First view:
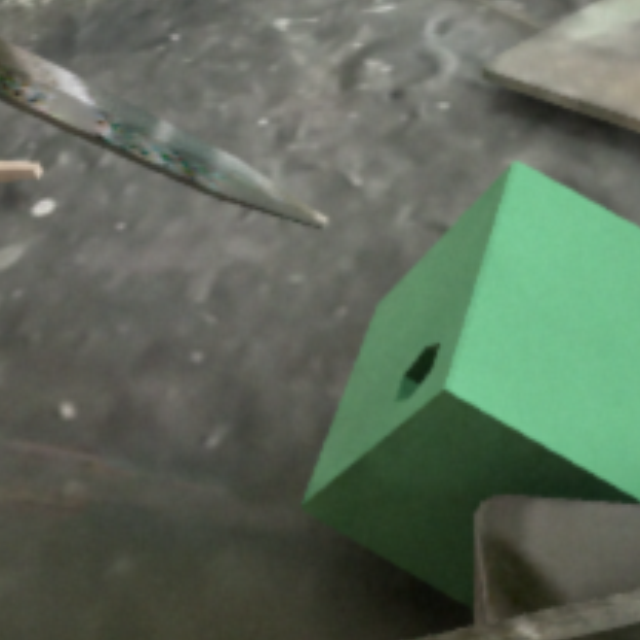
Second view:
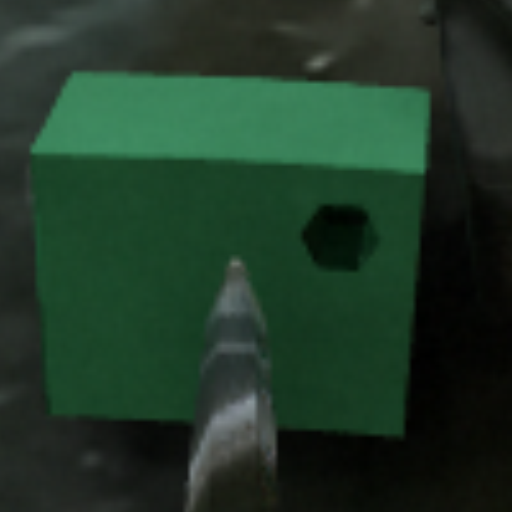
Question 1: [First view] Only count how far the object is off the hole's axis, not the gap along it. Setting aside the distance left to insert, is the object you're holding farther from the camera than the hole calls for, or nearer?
Farther

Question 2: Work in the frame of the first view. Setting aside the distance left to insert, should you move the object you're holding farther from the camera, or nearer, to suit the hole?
Nearer

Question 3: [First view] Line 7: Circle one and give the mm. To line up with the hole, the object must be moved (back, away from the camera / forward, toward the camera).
Forward, toward the camera, 3.3 mm

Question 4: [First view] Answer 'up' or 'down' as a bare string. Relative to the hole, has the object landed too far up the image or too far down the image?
up

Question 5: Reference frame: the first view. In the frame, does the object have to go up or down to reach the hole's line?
It has to go down in the frame.

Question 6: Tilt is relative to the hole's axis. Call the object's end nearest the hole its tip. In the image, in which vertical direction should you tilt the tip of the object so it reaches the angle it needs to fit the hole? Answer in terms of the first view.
Down

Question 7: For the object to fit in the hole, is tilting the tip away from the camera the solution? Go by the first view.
No

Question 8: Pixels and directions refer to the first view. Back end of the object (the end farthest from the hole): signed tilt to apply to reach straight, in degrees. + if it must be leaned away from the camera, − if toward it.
4°

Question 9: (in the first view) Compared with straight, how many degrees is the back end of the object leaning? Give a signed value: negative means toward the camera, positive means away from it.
-4°
